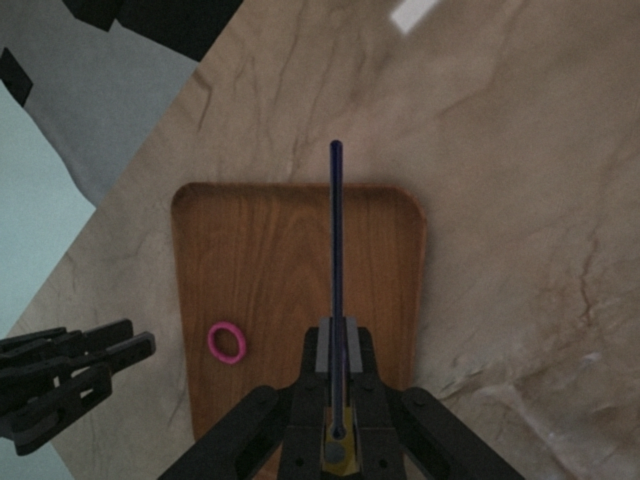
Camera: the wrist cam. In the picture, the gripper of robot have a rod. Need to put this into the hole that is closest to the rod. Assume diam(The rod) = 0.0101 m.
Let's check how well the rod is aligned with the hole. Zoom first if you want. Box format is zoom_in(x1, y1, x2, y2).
zoom_in(280, 350, 410, 480)
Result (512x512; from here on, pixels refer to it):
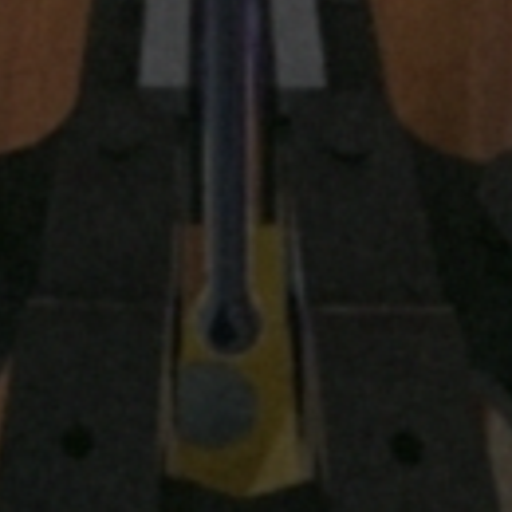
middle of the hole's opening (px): (209, 403)
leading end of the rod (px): (229, 343)
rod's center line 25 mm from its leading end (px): (228, 193)
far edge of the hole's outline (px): (210, 363)
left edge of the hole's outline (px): (163, 399)
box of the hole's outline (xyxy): [163, 363, 254, 445]
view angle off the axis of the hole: 43°
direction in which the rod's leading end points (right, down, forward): [0.02, 0.98, 0.21]
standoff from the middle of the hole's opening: 26 mm
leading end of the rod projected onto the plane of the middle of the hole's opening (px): (224, 485)
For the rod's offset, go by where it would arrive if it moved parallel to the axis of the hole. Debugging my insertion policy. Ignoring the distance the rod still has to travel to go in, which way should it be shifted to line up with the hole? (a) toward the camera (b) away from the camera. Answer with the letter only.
b
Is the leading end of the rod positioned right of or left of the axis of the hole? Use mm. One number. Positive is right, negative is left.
3
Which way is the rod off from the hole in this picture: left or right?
right
